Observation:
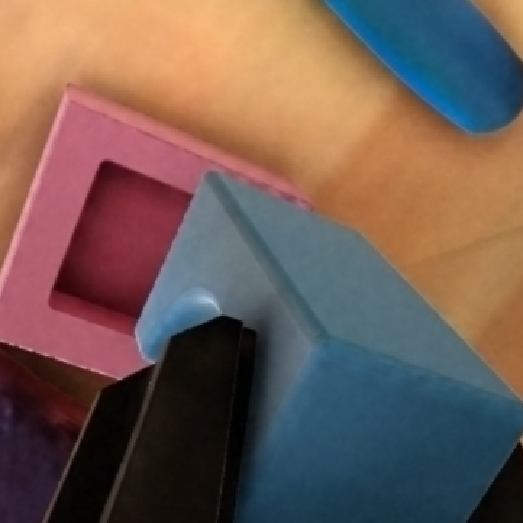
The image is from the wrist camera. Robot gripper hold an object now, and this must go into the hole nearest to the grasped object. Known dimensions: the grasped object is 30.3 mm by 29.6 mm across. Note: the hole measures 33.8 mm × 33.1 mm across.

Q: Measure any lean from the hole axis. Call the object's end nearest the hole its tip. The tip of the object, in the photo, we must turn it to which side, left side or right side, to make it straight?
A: right

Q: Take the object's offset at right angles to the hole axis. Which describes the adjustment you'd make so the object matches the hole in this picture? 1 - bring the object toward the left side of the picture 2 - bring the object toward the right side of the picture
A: 1

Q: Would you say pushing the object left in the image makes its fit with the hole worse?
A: No

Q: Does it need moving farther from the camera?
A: Yes.

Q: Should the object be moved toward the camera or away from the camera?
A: away from the camera

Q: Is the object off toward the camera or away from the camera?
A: toward the camera

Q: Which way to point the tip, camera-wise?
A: Away from the camera.
